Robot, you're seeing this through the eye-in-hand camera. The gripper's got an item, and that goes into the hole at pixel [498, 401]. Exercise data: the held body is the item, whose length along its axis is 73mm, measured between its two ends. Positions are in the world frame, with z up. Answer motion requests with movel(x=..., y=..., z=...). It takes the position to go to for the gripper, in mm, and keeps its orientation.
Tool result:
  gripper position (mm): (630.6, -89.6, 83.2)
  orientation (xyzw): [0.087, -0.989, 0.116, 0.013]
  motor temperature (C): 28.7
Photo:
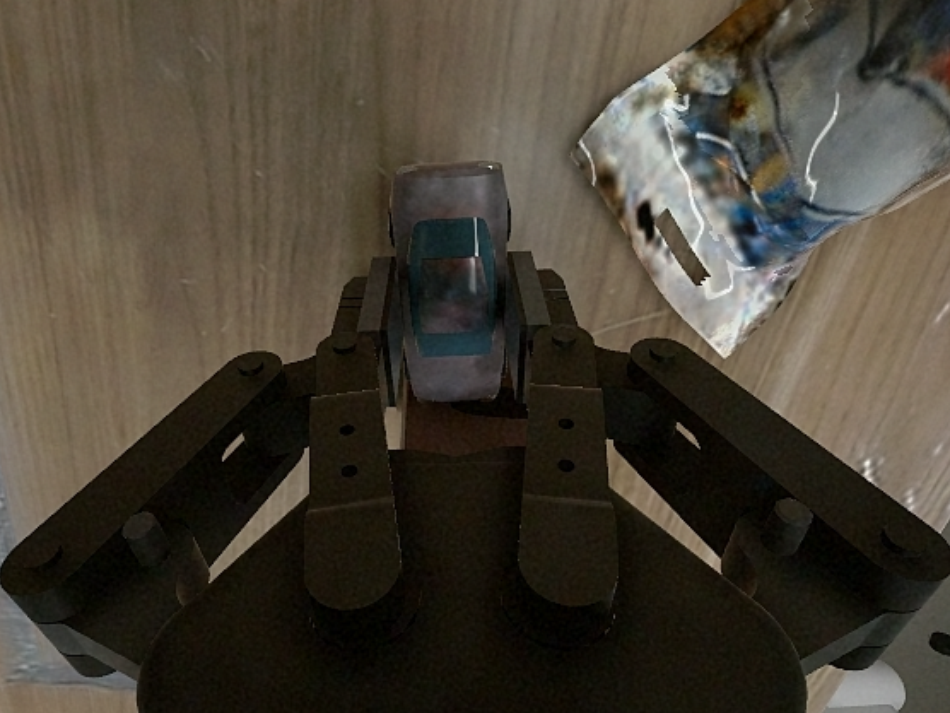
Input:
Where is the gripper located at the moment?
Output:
(630.6, -89.6, 83.2)
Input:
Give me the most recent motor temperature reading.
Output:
28.7 C
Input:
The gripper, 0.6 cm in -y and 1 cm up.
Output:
movel(x=630.6, y=-95.6, z=93.2)
